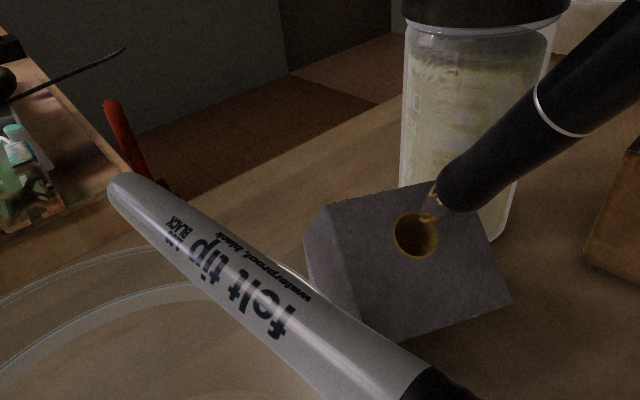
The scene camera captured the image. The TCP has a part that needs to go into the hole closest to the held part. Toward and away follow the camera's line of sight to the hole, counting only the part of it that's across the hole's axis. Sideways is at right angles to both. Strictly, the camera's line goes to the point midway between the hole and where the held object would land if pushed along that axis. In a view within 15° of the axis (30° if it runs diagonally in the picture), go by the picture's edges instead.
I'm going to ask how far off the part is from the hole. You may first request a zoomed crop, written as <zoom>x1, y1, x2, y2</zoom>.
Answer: <zoom>350, 120, 550, 320</zoom>
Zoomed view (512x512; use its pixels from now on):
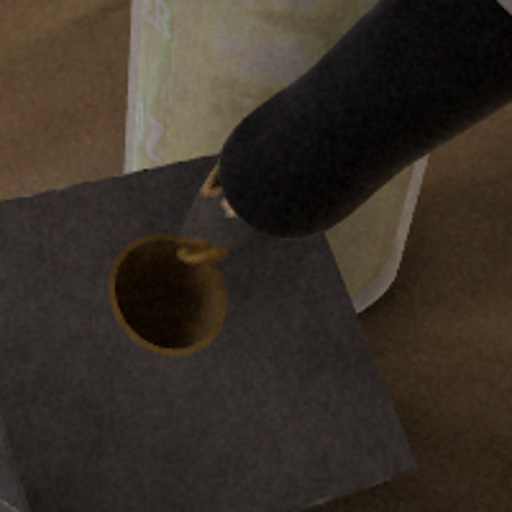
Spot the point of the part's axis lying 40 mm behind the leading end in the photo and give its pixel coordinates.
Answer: (426, 62)
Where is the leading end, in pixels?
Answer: (186, 251)
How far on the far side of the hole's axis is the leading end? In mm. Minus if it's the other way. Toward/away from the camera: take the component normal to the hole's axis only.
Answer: 0.0
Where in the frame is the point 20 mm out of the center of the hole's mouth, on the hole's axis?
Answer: (258, 243)
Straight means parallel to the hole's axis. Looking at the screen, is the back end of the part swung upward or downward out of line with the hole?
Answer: upward
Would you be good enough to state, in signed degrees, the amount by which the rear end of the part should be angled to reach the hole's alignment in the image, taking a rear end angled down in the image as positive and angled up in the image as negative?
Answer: +3.5°
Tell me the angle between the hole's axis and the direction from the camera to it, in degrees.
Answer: 28.5°
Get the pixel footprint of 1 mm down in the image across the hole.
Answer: 9.2
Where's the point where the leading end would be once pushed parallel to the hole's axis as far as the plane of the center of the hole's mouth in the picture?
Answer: (154, 271)
